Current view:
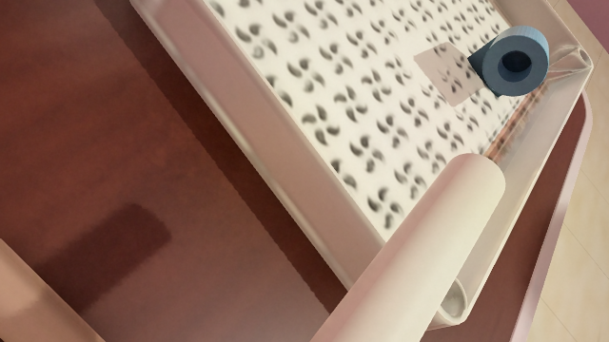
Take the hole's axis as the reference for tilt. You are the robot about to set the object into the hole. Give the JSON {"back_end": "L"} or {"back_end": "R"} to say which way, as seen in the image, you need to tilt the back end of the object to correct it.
{"back_end": "R"}
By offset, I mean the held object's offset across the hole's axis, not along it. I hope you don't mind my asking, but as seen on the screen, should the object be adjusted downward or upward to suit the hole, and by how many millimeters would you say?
Downward, 3.0 mm
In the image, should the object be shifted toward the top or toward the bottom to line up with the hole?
Toward the bottom
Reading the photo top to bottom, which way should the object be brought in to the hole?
Toward the bottom
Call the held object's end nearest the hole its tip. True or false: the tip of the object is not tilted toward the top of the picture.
False
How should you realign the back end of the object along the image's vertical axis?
Tilt it up
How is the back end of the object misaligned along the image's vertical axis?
Tilted down
